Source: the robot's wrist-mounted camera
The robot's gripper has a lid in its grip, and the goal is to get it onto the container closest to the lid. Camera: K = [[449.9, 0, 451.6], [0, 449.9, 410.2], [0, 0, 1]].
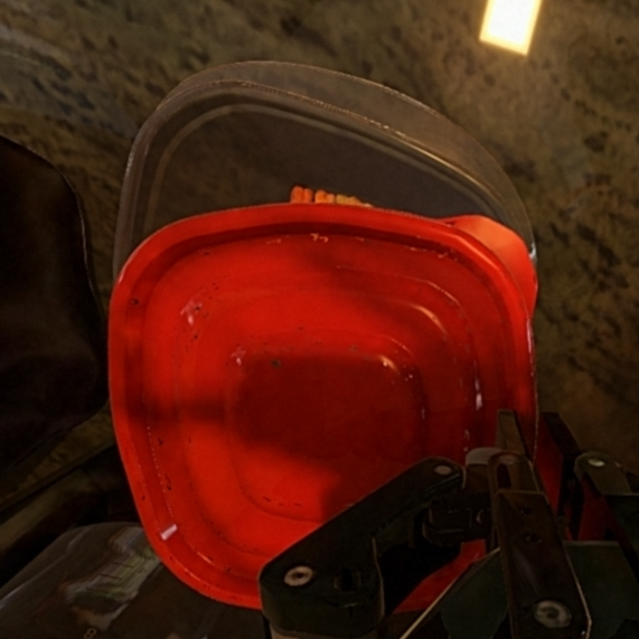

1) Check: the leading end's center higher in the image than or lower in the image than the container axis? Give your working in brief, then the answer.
Leading end at [339, 420], container at [317, 334]
Gap along the axis ≈ 15.5 mm
Pushed straight on, it lands at [347, 404]
Its miss has a component of 70.8 px toward the bottom of the picture
Scale that way ≈ 2.36 px/mm
Offset = 70.8 / 2.36 = 30.0 mm
=> lower

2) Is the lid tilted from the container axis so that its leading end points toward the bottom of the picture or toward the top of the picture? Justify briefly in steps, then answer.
Leading end at [339, 420]
10 mm back along its center line: [332, 427]
If it were straight, that would be at [333, 432]
The difference has a component of 4.4 px toward the top of the picture
At about 2.47 px/mm, that's 4.4 / 2.47 = 1.8 mm
Its back end leans asin(1.8 / 10) = 10° that way, so its leading end points toward the bottom of the picture
=> down

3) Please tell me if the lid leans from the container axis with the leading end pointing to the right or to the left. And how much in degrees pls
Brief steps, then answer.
Leading end at [339, 420]
10 mm back along its center line: [332, 427]
If it were straight, that would be at [333, 432]
The difference has a component of 0.3 px to the left
At about 2.74 px/mm, that's 0.3 / 2.74 = 0.1 mm
Its back end leans asin(0.1 / 10) = 1° that way, so its leading end points to the right
=> 1° right

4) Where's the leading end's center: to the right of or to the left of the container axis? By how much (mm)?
8.8 mm right

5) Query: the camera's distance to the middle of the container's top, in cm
18.6 cm

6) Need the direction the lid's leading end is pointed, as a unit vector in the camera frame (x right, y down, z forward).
[0.00, -0.24, 0.97]

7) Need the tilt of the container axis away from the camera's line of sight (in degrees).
21

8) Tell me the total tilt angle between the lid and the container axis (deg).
10
